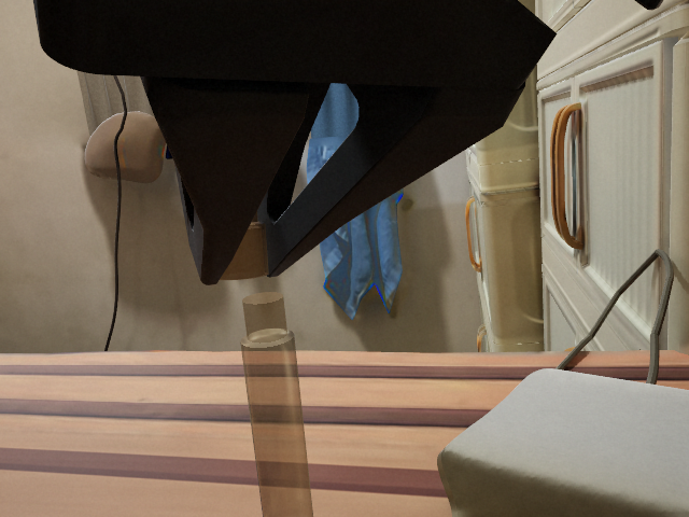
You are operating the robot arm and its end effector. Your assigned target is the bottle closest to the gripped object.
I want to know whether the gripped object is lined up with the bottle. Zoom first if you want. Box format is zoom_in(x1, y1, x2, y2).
zoom_in(190, 200, 310, 320)
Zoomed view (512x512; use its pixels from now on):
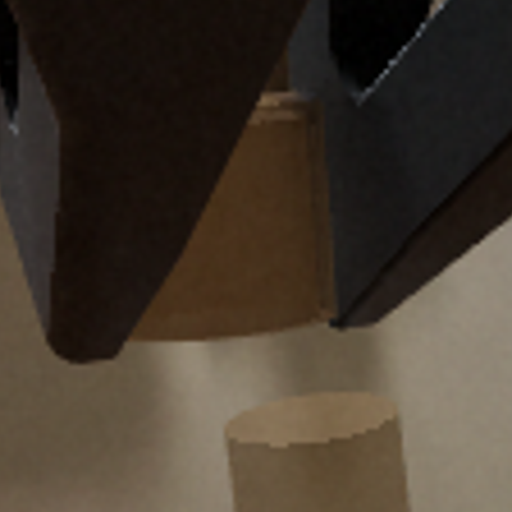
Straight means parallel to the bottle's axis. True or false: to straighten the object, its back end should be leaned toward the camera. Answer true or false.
true
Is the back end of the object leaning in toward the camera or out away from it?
away
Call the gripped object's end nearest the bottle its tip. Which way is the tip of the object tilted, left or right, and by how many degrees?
Left, 3 degrees
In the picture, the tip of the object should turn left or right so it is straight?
right
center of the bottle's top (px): (311, 417)
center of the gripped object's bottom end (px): (219, 323)
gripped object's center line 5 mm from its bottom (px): (213, 239)
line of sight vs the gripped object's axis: 82°
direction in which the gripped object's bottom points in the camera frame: [0.06, 0.99, 0.12]
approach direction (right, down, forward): [0.09, 0.97, 0.22]
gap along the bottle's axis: 6 mm
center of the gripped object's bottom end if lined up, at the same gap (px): (299, 314)
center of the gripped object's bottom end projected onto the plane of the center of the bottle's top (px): (233, 426)
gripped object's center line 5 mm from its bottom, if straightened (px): (208, 241)
